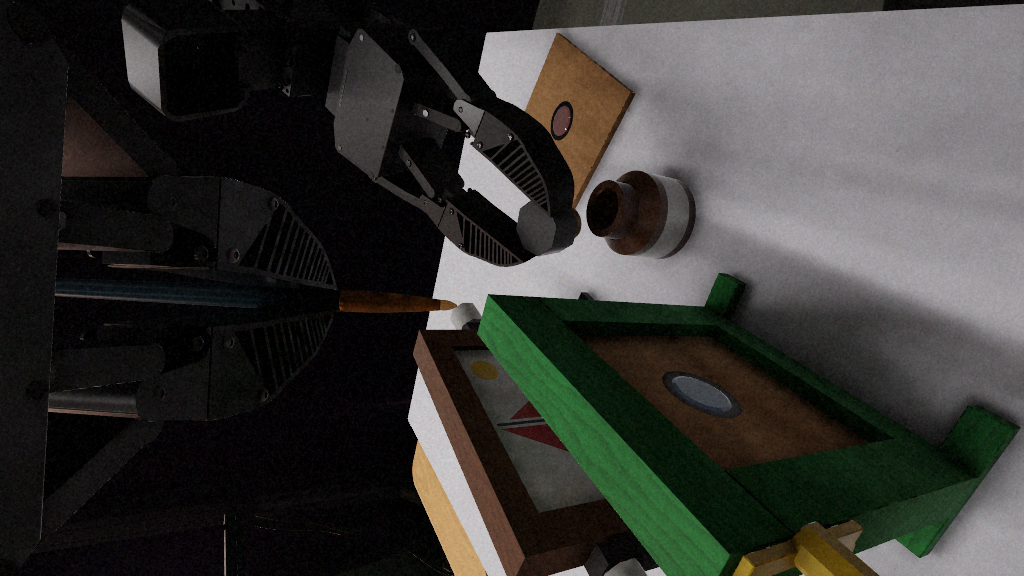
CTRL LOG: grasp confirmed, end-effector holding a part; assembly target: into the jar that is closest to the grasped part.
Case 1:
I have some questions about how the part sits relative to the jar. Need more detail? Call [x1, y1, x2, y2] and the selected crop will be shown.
[490, 140, 660, 310]
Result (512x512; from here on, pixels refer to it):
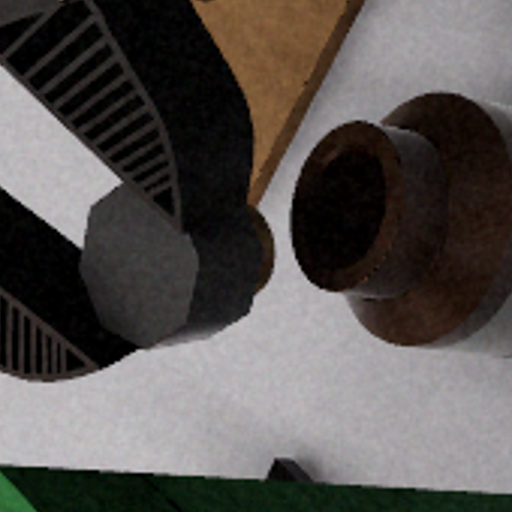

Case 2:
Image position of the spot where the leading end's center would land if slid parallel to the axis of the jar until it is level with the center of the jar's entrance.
(306, 260)

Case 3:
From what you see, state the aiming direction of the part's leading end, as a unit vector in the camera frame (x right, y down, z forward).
[0.73, -0.17, 0.66]

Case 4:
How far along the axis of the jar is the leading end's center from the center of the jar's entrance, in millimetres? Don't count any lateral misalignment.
17.1 mm

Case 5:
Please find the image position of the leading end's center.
(239, 250)

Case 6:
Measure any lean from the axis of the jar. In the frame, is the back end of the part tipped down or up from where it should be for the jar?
down

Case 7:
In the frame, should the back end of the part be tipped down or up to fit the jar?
up

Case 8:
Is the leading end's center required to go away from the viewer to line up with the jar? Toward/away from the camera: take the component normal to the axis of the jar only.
no

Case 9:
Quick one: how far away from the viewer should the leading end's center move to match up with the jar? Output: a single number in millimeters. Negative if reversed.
-8.2

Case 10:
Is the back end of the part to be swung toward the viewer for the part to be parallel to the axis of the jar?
no

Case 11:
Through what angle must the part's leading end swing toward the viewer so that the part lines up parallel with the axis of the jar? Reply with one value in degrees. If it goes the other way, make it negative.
+14

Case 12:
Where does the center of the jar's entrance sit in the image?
(343, 206)

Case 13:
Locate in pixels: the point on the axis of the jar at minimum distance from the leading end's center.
(274, 194)

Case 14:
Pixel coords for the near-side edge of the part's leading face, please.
(278, 255)

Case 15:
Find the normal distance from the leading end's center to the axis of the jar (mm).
14.3 mm
